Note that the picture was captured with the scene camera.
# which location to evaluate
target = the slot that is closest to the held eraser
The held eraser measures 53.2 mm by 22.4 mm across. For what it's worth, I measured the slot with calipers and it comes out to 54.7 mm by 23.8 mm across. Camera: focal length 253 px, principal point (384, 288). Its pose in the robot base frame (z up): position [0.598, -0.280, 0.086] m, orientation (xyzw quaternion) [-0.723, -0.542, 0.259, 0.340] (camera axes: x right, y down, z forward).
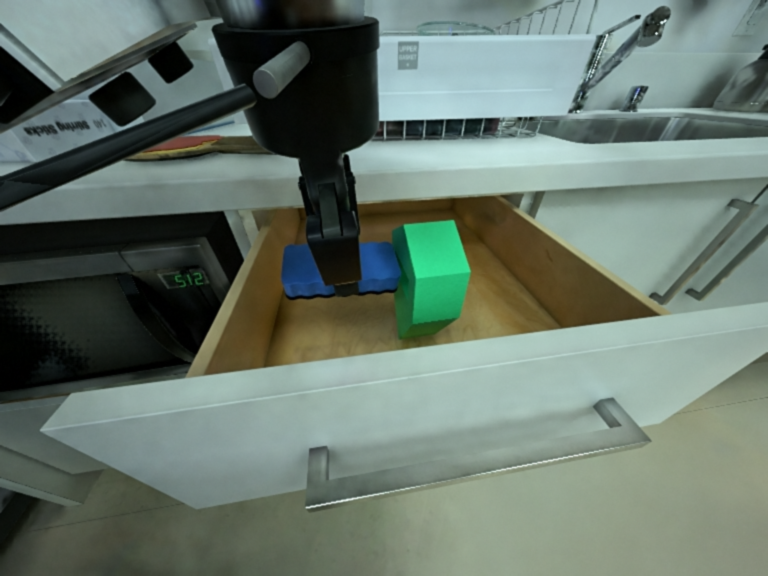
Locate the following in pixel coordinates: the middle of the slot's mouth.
(401, 273)
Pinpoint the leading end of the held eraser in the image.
(395, 266)
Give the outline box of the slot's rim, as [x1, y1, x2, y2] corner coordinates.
[394, 249, 408, 300]
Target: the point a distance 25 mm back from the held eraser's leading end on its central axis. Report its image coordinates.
(371, 267)
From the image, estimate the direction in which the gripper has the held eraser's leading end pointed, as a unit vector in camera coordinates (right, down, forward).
[0.98, -0.07, 0.21]
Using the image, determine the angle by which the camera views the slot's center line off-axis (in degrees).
78
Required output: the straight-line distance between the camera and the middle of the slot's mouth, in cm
25.3 cm
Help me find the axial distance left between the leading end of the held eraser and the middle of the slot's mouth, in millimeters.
3.4
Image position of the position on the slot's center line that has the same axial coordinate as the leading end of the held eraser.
(397, 274)
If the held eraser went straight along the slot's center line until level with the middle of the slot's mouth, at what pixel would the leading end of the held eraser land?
(398, 265)
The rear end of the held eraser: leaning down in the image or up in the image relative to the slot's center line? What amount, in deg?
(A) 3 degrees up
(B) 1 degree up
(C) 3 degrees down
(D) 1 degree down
A
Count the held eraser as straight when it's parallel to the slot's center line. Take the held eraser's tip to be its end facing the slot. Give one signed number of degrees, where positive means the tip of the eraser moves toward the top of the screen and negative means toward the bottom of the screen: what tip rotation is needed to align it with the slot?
3
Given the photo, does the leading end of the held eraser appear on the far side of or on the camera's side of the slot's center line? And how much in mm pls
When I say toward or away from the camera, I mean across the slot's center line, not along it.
Hard to tell from this view: probably between 9.0 mm to the camera's side and 11.0 mm to the far side. A closer look or another angle would help.
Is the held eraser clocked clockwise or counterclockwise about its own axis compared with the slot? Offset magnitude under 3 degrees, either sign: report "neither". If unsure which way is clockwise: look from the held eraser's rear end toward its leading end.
Clockwise
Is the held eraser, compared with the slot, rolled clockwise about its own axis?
Yes
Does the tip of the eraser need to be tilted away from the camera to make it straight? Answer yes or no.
no
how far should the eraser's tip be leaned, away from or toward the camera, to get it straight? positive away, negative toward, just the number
-4°
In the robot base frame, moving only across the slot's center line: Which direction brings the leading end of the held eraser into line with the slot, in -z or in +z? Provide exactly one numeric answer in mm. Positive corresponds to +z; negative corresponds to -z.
-2.7
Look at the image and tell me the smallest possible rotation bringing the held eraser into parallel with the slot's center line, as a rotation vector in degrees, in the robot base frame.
[5, 0, -1]
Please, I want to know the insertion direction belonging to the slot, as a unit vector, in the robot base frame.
[0.09, 1.00, 0.00]
